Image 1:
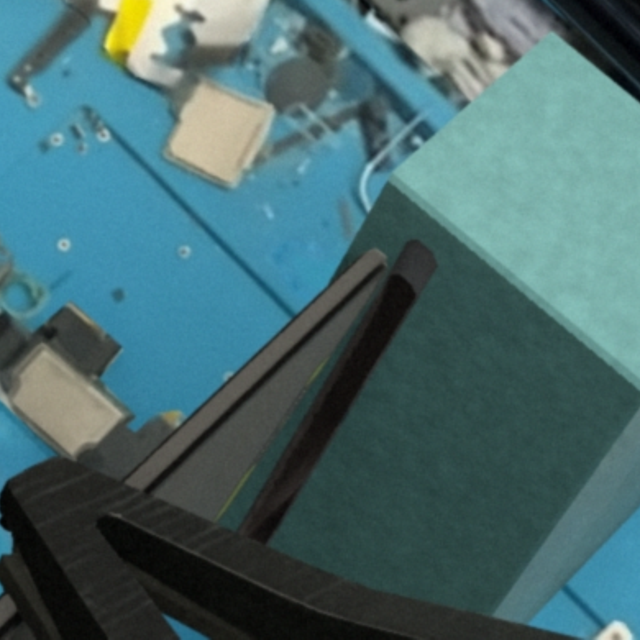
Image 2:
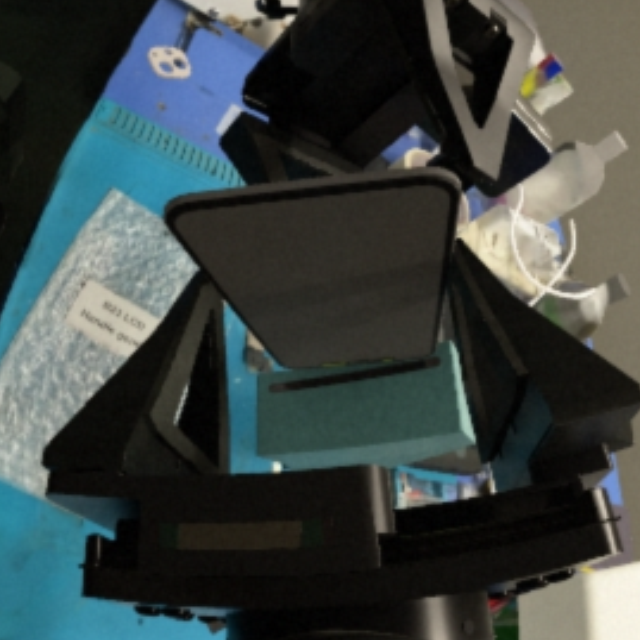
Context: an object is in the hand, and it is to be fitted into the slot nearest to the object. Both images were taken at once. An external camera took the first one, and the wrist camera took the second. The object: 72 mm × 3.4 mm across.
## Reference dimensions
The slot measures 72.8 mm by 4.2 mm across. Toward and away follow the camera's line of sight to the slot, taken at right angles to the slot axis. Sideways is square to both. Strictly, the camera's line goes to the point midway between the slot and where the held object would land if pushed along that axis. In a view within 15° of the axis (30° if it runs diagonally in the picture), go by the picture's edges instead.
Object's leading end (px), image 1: (275, 417)
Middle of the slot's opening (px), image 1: (314, 434)
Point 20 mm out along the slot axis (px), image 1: (229, 514)
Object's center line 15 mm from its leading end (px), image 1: (227, 465)
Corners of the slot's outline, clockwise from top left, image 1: (394, 270), (419, 290), (242, 582), (220, 563)
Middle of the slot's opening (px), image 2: (350, 377)
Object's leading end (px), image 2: (358, 361)
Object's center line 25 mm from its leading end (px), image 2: (353, 346)
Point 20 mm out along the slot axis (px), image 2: (334, 365)
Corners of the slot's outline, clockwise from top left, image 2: (281, 383), (424, 359), (425, 368), (281, 391)
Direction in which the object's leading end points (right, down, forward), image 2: [0.12, 0.52, 0.84]
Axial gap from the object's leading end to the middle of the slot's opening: 7.9 mm
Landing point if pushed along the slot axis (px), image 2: (363, 366)
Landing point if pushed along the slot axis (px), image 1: (309, 386)
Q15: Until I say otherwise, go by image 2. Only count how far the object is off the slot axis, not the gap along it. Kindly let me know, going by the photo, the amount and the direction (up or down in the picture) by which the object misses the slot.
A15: Up, 4.3 mm
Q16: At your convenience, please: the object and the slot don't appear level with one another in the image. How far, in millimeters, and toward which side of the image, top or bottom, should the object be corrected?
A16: Toward the bottom, 4.3 mm
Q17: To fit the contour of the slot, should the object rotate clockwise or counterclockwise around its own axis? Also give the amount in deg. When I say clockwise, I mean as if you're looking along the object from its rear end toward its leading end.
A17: 0.3° counterclockwise
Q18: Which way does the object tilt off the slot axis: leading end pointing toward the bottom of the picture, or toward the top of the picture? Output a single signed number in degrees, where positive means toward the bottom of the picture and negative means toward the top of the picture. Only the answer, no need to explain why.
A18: -3.2
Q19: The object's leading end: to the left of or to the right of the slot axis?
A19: Right
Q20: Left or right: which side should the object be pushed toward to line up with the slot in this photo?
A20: left
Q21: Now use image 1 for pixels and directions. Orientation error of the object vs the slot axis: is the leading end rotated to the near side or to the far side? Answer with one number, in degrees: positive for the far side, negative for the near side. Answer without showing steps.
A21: +15.2
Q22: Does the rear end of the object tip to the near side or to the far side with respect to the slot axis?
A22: Near side
